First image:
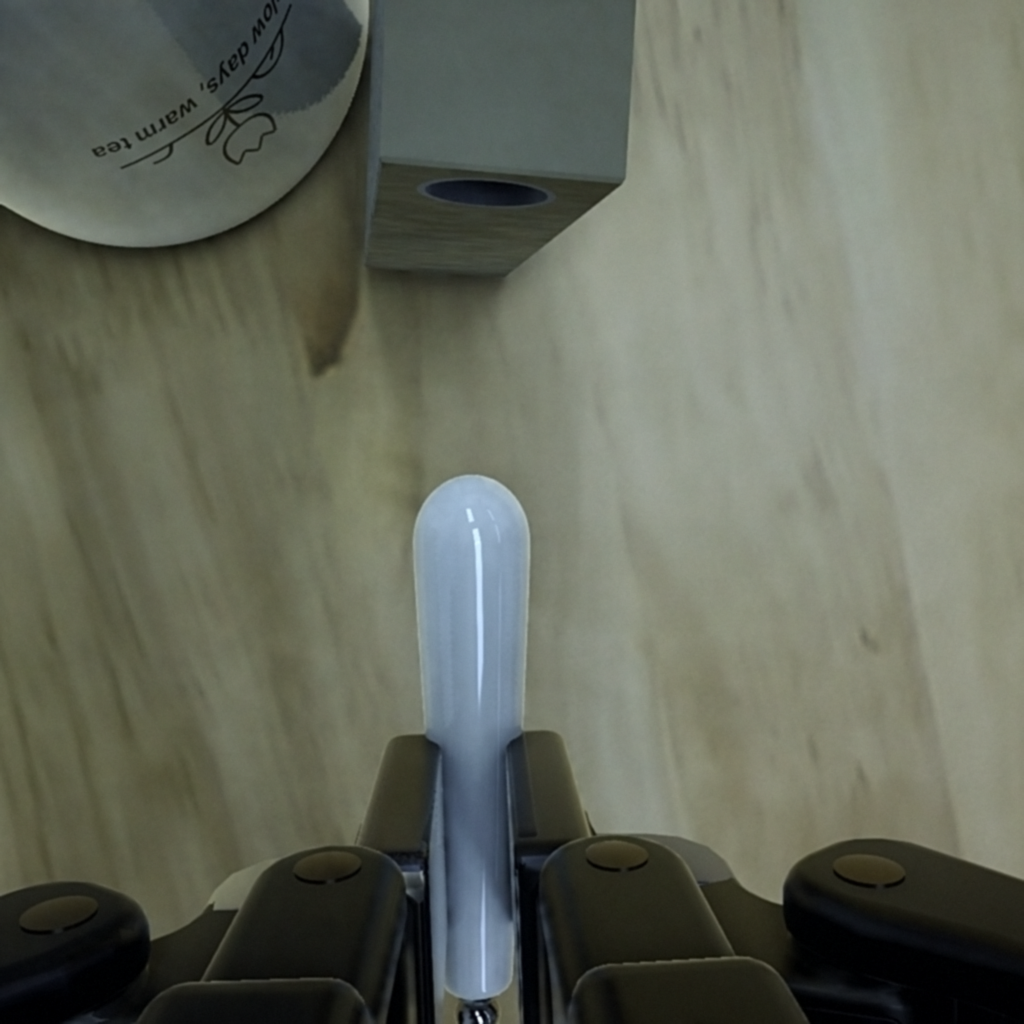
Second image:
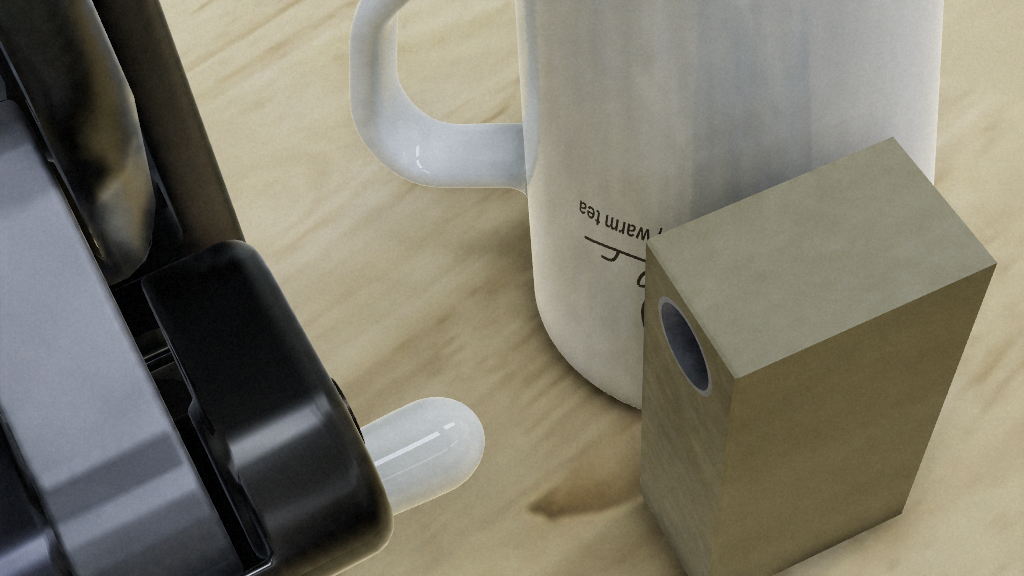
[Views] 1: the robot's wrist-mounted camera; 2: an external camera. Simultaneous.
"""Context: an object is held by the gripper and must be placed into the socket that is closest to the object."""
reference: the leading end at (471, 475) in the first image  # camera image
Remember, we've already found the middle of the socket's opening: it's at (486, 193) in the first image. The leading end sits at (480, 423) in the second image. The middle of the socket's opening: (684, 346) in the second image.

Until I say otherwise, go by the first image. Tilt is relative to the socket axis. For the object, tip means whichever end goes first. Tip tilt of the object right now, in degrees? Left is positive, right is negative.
+3°
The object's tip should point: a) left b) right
b
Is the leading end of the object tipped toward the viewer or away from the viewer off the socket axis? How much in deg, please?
3° away
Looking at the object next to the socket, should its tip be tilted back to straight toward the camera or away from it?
Its tip should be tilted back toward the camera.
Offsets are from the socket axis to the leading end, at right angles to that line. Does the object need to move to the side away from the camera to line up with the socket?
Yes
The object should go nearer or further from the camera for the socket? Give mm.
Further, 2 mm.
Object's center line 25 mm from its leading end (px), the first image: (473, 688)
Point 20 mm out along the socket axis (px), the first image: (478, 368)
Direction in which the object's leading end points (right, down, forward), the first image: [-0.01, -1.00, -0.05]
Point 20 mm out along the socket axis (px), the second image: (561, 400)
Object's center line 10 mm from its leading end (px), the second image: (416, 453)
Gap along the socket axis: 32 mm
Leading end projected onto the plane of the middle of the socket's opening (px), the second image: (683, 334)
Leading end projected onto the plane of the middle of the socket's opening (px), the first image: (484, 189)
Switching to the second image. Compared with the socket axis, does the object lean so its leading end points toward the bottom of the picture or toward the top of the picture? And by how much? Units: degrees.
1° up
